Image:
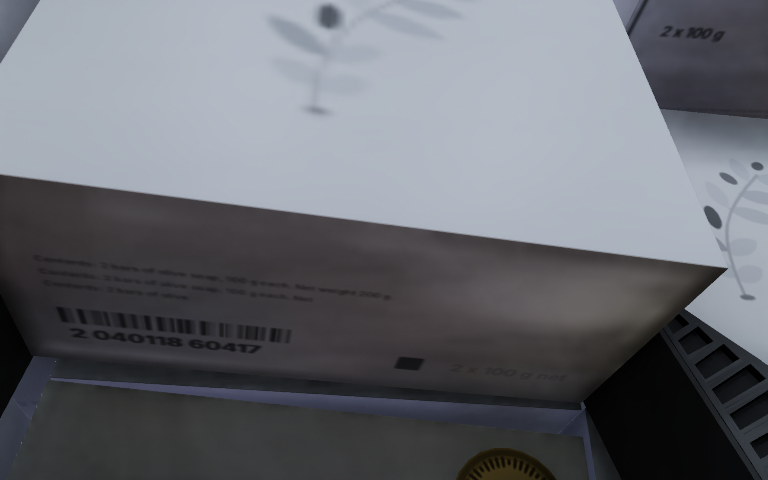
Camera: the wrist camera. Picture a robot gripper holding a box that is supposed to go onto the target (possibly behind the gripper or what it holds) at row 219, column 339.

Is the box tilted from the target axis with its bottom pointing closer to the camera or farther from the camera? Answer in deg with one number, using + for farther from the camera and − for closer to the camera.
-1

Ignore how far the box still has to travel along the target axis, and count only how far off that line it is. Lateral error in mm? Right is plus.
-1.1 mm

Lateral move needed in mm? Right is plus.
1.1 mm

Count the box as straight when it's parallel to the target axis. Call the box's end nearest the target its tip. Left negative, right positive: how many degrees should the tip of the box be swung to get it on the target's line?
3°

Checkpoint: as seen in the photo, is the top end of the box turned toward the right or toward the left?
right

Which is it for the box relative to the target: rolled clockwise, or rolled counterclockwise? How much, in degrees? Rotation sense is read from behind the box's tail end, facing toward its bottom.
0°

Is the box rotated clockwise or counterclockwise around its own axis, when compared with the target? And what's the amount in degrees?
0°
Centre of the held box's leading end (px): [336, 205]
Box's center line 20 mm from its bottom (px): [350, 141]
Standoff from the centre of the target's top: 4.6 mm
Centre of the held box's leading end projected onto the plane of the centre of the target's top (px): [334, 218]
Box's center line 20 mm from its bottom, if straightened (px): [344, 141]
